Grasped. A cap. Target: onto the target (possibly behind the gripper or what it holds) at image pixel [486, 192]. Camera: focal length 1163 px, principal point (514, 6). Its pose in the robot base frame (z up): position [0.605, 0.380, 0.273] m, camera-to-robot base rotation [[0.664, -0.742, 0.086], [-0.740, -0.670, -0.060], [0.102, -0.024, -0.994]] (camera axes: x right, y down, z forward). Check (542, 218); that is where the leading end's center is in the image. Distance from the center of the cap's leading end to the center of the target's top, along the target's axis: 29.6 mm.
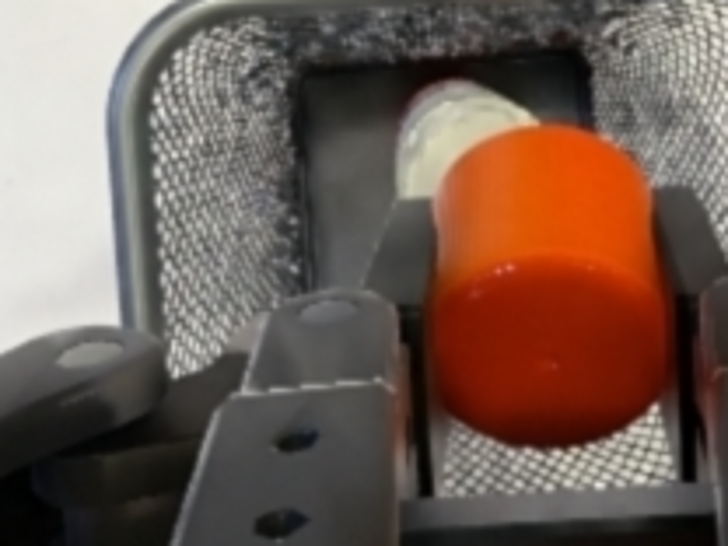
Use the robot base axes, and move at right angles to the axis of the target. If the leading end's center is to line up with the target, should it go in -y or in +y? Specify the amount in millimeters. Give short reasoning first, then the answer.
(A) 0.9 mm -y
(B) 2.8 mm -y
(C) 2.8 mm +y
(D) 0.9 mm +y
Move right ≈ -4.5 mm, along [0.67, -0.74, 0.00]
Move down in the image ≈ 0.8 mm, along [-0.74, -0.67, 0.00]
y: -4.5 × -0.74 + 0.8 × -0.67 = 2.8 mm
Answer: C
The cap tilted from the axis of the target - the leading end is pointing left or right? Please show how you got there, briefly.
Leading end at (542, 218)
20 mm back along its center line: (547, 332)
If it were straight, that would be at (566, 248)
The difference has a component of 16.4 px left
At about 9.43 px/mm, that's 16.4 / 9.43 = 1.7 mm
Its tail end leans asin(1.7 / 20) = 5° that way, so its leading end points right
Answer: Right
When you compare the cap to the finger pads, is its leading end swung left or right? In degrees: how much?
0°
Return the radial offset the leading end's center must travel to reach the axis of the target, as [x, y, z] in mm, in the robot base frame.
[-3.6, 2.8, 0.0]
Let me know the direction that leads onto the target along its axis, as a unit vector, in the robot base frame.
[0.00, 0.00, -1.00]
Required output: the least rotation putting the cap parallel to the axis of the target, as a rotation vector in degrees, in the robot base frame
[-15, 24, 0]
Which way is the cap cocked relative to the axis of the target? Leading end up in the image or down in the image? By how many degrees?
28° up
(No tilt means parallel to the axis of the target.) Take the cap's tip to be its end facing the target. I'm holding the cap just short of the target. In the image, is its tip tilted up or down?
Up
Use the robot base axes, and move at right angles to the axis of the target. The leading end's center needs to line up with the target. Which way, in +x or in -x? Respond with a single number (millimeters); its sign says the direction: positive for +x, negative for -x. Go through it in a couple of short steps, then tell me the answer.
Move right ≈ -4.5 mm, along [0.67, -0.74, 0.00]
Move down in the image ≈ 0.8 mm, along [-0.74, -0.67, 0.00]
x: -4.5 × 0.67 + 0.8 × -0.74 = -3.6 mm
Answer: -3.6
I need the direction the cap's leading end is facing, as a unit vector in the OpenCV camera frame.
[0.00, -0.44, 0.90]
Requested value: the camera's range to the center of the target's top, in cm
17.2 cm
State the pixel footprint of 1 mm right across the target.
6.8
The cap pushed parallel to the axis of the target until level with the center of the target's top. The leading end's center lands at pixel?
(517, 186)
